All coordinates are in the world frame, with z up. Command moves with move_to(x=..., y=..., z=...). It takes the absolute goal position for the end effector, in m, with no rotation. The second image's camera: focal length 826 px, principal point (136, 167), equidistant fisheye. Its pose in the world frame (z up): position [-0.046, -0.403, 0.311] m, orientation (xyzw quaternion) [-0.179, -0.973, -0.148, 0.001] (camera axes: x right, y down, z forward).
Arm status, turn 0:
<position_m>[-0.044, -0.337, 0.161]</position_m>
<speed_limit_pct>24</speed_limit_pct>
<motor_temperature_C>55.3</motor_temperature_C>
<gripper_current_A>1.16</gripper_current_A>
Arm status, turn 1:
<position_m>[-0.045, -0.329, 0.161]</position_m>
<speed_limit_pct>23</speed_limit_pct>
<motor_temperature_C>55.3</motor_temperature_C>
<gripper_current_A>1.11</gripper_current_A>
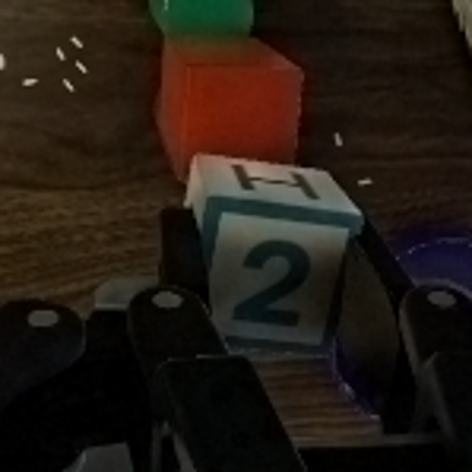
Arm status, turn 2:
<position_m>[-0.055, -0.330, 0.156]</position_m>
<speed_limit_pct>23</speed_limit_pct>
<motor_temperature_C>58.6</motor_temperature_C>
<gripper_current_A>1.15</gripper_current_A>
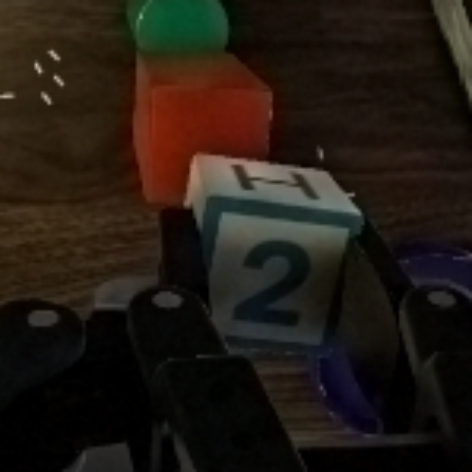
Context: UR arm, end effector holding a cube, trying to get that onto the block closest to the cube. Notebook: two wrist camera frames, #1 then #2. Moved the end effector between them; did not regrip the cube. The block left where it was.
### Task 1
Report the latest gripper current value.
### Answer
1.15 A

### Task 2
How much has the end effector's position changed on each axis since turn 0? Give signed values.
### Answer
[-0.011, 0.007, -0.005]

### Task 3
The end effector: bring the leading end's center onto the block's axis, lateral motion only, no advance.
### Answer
move_to(x=-0.053, y=-0.344, z=0.156)

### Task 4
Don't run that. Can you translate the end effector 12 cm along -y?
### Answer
move_to(x=-0.055, y=-0.450, z=0.156)
